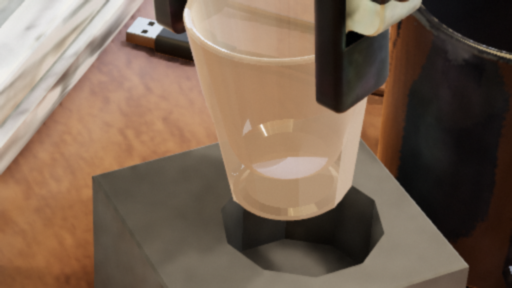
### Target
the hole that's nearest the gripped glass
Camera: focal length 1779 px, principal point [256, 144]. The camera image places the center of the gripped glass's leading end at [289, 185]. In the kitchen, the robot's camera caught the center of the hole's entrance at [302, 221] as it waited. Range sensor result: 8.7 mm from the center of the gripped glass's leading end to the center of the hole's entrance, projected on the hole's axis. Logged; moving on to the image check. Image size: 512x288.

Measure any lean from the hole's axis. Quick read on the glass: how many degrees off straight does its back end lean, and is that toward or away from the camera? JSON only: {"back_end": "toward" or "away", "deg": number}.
{"back_end": "away", "deg": 3}

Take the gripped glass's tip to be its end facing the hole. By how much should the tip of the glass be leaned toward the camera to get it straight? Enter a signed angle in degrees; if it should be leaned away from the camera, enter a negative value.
-3°

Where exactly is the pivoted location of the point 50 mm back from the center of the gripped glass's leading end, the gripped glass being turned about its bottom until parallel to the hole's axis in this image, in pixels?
[299, 43]

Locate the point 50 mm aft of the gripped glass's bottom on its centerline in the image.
[283, 38]

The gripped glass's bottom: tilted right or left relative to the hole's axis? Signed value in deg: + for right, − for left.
5

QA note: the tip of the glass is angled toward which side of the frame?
Right

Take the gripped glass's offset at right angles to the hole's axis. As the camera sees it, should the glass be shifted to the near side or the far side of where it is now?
the near side

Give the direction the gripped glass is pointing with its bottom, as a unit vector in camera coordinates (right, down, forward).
[0.04, 0.81, 0.58]

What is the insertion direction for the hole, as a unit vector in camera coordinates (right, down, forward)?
[-0.04, 0.78, 0.62]

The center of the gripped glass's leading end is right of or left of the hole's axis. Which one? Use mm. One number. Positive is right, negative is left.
-4

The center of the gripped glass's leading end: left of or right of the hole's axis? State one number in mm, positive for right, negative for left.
-4

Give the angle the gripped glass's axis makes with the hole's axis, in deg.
6°
